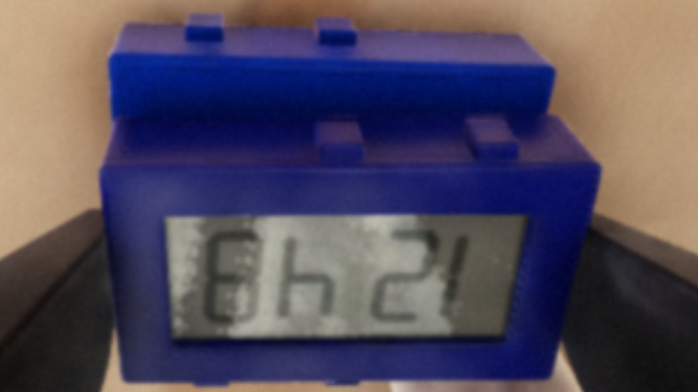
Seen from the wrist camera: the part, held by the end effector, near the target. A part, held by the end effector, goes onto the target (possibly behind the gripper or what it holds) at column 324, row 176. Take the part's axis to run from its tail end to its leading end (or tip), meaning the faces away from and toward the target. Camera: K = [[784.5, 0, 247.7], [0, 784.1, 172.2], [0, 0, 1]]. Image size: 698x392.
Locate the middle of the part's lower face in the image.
(331, 220)
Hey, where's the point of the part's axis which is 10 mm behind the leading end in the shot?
(339, 262)
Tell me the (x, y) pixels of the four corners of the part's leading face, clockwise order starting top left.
(114, 113), (560, 111), (518, 312), (133, 315)
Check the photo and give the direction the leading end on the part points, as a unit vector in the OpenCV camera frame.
[-0.01, -0.48, 0.88]
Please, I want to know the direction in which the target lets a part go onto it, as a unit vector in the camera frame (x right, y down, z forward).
[-0.01, -0.47, 0.88]
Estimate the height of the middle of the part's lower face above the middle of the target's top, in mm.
0.9 mm
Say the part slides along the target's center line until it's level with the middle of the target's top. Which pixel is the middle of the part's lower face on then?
(331, 217)
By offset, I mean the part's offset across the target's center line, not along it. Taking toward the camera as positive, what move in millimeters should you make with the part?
6.7 mm
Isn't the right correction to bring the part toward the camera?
Yes
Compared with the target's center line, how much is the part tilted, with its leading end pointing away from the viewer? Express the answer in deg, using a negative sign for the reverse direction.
-1
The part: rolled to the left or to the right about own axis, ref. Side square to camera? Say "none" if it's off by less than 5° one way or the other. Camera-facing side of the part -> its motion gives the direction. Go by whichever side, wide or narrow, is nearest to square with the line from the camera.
Right
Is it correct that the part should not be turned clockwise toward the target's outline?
No
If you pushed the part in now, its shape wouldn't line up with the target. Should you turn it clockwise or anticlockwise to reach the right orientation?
Turn it clockwise.
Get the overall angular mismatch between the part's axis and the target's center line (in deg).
1°
